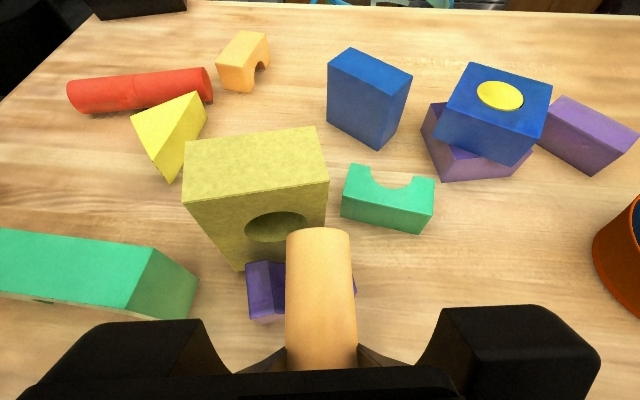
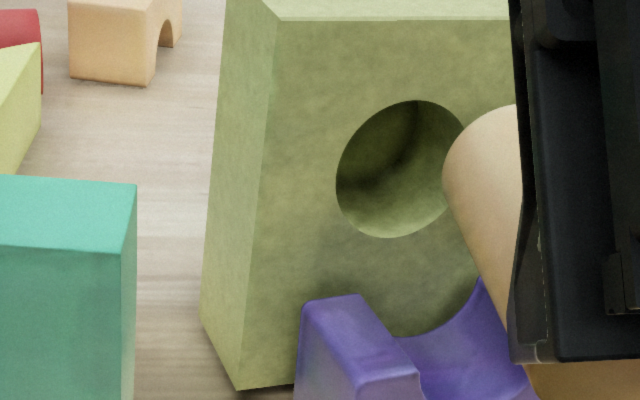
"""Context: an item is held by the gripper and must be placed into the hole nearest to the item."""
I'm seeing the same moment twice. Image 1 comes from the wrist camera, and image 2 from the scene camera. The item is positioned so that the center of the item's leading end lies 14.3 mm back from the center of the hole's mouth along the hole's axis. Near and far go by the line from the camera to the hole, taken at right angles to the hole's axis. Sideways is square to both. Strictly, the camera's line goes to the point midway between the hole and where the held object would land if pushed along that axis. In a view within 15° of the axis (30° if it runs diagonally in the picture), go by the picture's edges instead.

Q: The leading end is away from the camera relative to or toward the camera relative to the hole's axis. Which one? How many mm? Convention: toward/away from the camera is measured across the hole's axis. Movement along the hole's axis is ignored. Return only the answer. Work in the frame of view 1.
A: toward, 6 mm
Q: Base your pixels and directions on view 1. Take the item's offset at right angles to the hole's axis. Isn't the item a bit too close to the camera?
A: Yes
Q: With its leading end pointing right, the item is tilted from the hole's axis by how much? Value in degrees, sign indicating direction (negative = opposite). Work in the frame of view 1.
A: 10
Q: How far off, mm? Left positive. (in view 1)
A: -24 mm
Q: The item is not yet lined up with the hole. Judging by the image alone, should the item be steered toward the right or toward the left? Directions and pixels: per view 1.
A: Toward the left
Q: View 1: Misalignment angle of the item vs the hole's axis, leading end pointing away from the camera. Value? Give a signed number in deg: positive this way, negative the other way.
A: -7
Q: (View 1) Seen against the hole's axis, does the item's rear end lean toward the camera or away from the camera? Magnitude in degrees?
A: away, 7°
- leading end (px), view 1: (317, 236)
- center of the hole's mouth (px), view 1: (276, 228)
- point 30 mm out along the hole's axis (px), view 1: (282, 272)
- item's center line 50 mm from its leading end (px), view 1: (319, 326)
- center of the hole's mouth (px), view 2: (403, 171)
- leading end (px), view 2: (507, 165)
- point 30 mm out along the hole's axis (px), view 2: (451, 222)
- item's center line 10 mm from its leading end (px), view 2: (519, 186)
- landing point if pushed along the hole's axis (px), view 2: (483, 143)
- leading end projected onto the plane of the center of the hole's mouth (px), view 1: (312, 216)
